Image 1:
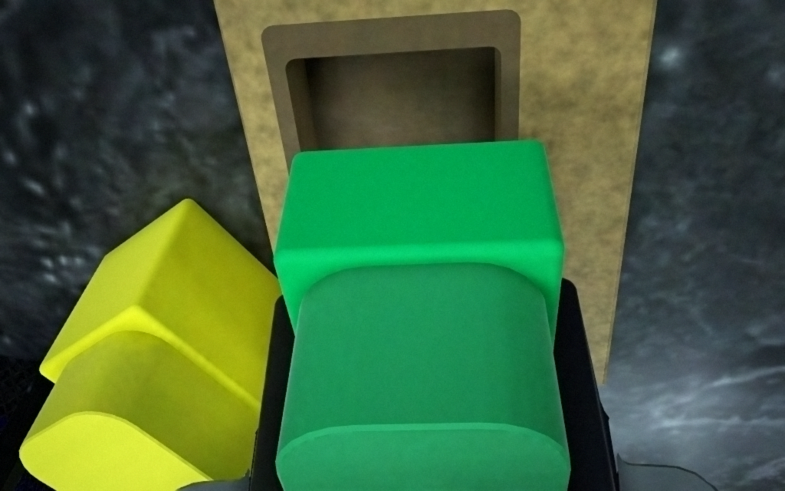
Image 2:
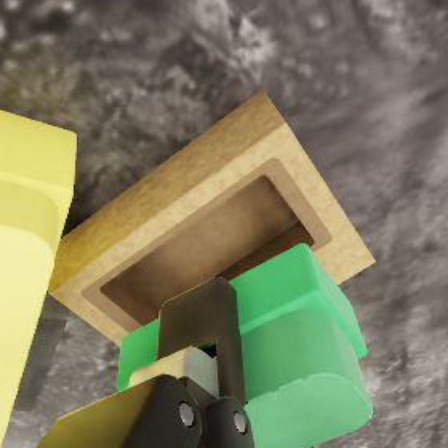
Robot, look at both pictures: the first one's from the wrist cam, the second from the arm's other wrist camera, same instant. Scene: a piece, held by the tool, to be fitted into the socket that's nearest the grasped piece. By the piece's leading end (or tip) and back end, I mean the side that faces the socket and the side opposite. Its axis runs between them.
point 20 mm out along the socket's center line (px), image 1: [402, 296]
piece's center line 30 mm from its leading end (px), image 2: [245, 409]

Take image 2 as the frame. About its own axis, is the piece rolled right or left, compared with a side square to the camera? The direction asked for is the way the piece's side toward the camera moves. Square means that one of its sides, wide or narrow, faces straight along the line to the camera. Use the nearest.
left
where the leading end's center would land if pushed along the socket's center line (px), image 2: [220, 270]
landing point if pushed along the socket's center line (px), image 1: [430, 215]
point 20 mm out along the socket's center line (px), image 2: [218, 305]
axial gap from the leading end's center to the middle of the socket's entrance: 25.4 mm

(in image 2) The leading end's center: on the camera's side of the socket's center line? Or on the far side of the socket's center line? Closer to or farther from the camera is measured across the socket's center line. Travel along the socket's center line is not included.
far side

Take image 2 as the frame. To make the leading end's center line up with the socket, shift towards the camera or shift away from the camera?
towards
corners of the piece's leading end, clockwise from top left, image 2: [118, 338], [304, 240], [352, 305], [181, 386]

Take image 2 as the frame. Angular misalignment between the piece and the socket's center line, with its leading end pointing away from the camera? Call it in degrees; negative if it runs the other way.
-3
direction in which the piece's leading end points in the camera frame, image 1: [0.03, -0.71, 0.71]
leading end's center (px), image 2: [234, 322]
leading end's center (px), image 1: [429, 310]
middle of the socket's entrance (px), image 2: [208, 265]
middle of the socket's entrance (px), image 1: [406, 224]
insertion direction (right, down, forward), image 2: [-0.18, -0.61, 0.77]

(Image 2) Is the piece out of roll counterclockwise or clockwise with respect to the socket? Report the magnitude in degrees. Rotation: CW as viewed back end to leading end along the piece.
0°

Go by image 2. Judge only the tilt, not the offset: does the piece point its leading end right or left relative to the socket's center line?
right

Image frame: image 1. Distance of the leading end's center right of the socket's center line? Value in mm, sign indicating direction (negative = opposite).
4.3

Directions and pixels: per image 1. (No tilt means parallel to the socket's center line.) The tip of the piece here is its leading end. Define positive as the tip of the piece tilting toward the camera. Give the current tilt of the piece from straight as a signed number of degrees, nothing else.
7

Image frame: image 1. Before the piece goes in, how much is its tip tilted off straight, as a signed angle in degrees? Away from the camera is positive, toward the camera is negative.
-7°
